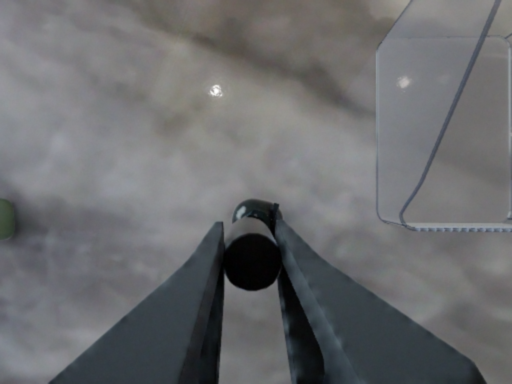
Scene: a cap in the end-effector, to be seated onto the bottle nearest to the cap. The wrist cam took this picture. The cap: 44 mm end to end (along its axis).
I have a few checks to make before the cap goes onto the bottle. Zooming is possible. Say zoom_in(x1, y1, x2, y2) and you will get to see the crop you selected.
zoom_in(220, 190, 320, 290)
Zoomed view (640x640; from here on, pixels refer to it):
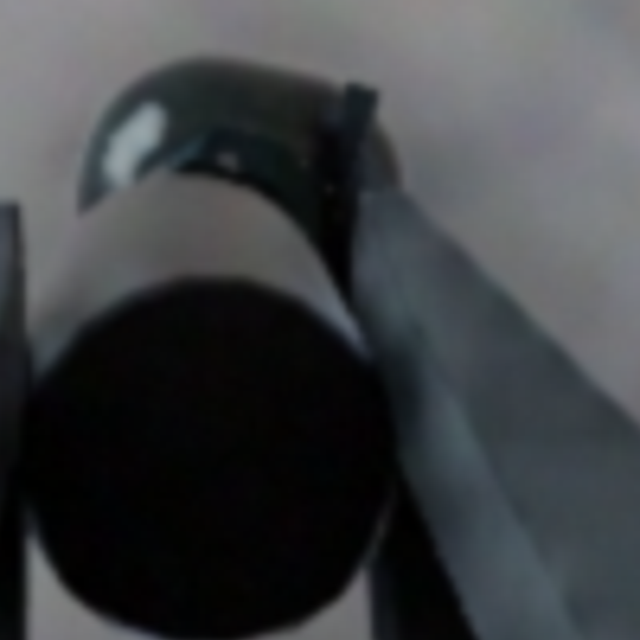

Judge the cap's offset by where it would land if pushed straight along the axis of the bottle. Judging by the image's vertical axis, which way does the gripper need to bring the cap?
Up

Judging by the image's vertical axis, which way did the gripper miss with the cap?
Down

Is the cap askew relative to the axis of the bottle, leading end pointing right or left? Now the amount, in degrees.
Left, 6°

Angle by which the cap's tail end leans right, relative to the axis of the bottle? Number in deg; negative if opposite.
6
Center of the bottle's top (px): [206, 270]
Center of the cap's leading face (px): [183, 319]
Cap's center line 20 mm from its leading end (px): [193, 372]
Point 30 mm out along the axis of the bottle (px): [172, 336]
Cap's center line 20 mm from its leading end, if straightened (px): [157, 369]
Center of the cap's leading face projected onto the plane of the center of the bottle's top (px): [187, 311]
